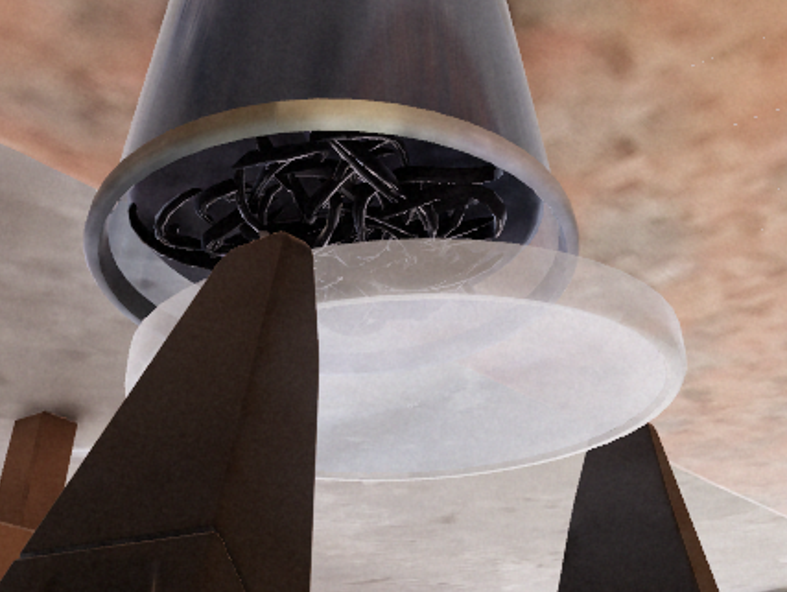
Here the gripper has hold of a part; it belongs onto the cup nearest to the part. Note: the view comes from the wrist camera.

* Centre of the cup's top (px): (340, 277)
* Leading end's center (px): (410, 370)
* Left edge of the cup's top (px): (88, 281)
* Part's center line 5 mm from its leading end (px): (411, 401)
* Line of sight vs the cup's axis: 59°
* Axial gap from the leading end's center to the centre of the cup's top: 16.8 mm
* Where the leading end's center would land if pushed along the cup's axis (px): (407, 276)

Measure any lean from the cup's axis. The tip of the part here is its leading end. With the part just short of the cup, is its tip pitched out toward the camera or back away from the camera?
Out toward the camera

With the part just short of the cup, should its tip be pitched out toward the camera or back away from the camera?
Back away from the camera

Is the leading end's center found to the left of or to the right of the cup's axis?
Right

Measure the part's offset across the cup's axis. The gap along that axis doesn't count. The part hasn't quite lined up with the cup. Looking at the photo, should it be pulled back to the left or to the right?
It should be pulled back to the left.
